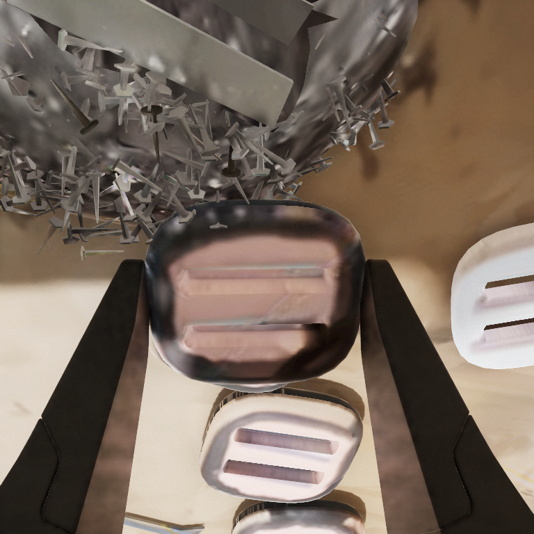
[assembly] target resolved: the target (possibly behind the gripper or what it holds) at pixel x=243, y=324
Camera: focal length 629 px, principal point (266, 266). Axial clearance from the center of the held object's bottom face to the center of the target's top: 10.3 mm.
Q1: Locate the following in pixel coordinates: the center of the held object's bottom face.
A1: (255, 289)
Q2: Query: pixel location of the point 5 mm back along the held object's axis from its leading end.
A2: (255, 304)
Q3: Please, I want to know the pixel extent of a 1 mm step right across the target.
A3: 4.1
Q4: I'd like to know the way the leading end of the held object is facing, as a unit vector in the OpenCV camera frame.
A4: [-0.04, -0.56, 0.83]
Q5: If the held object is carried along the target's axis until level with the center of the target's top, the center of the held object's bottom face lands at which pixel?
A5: (253, 262)
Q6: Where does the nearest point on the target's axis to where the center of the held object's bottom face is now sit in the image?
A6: (244, 353)
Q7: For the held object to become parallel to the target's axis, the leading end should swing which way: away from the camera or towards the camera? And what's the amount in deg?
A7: 0°
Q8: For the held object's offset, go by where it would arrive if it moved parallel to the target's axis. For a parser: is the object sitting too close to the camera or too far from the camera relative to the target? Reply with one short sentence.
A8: It is too close to the camera.
